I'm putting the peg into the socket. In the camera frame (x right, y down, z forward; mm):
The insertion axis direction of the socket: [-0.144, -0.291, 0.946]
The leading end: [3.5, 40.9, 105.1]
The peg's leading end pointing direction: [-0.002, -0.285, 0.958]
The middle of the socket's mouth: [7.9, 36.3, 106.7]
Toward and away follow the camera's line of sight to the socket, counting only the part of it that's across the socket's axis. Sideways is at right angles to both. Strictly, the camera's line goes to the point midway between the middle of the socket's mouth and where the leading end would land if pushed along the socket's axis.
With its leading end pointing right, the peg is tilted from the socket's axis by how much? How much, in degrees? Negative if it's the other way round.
8
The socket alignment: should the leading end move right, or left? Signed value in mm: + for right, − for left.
5.6
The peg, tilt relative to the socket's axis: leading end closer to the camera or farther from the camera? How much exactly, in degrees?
farther, 3 deg
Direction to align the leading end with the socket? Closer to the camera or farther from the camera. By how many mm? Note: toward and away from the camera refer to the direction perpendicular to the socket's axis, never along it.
closer, 2.6 mm
